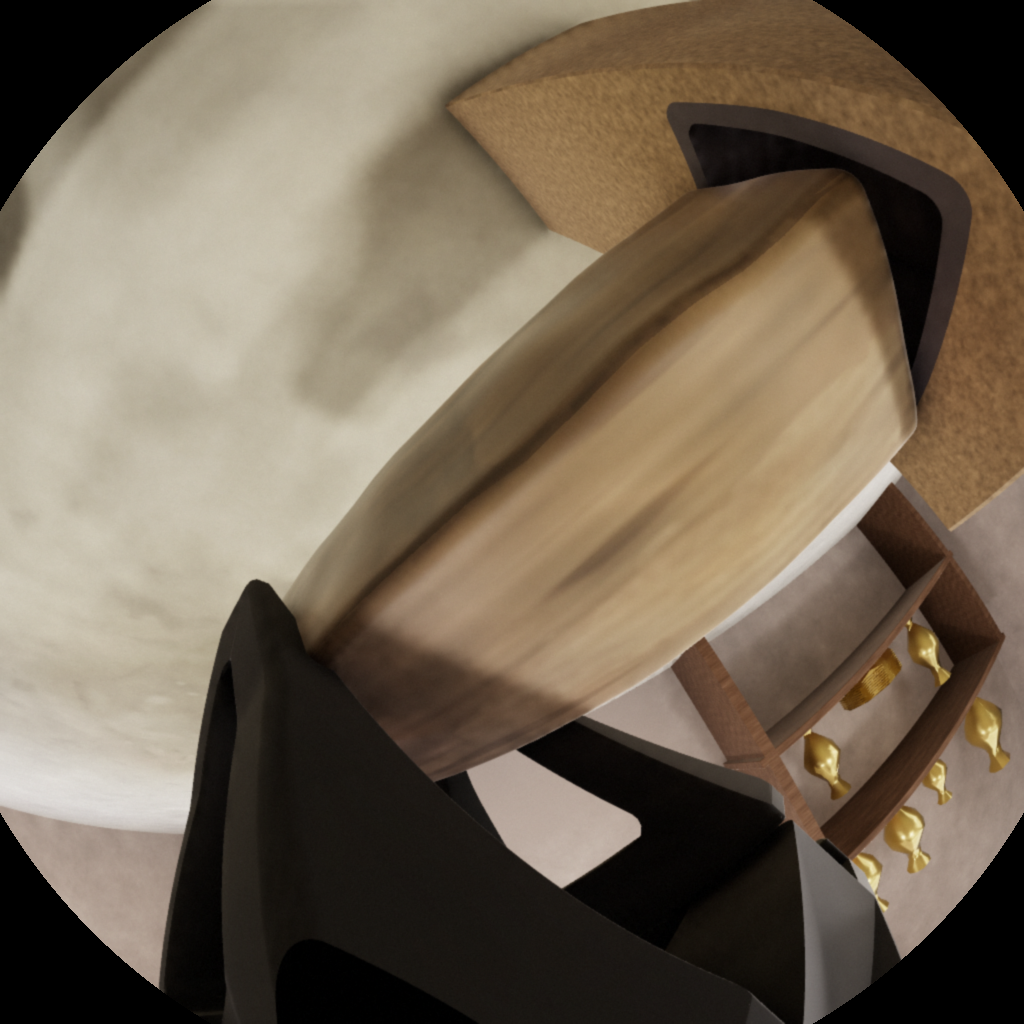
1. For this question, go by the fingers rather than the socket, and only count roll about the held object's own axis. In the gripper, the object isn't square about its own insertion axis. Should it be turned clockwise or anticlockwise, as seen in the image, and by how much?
clockwise, 16°
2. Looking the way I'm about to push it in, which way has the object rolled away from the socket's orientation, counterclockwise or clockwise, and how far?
Counterclockwise, 23°.
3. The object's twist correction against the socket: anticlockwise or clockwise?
The twist correction is clockwise.
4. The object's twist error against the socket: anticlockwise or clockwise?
The twist error is anticlockwise.
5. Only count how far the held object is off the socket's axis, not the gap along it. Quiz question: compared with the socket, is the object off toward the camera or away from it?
Away from it
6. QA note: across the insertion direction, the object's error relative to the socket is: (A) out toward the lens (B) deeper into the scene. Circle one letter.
B
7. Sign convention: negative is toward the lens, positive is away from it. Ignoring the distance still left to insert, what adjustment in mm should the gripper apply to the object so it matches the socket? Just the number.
-1.9
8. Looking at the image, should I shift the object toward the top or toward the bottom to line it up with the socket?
Shift it toward the top of the image.
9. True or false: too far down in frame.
True
